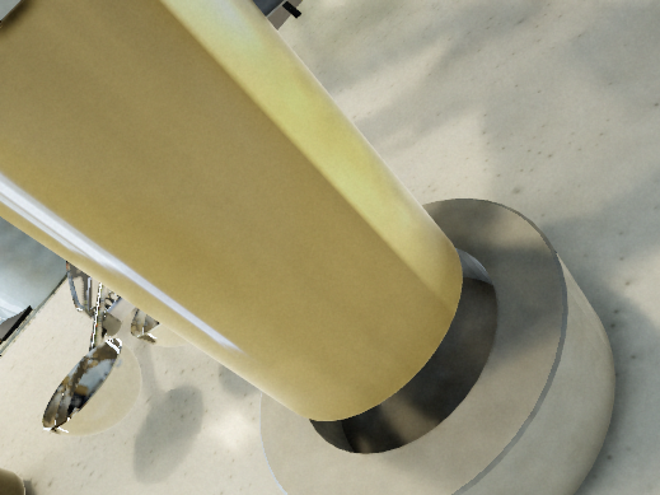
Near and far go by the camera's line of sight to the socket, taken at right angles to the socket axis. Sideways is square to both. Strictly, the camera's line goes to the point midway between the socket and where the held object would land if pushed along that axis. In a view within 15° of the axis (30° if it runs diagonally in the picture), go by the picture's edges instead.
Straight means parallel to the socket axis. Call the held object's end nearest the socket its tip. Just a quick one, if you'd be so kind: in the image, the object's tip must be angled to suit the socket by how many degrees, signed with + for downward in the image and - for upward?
-2.0°

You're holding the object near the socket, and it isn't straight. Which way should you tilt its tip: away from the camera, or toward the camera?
away

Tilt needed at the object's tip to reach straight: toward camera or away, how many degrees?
Away, 5.0°

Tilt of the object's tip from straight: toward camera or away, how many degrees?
Toward, 5.0°

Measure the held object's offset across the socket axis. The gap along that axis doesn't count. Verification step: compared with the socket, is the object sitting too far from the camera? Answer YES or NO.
YES
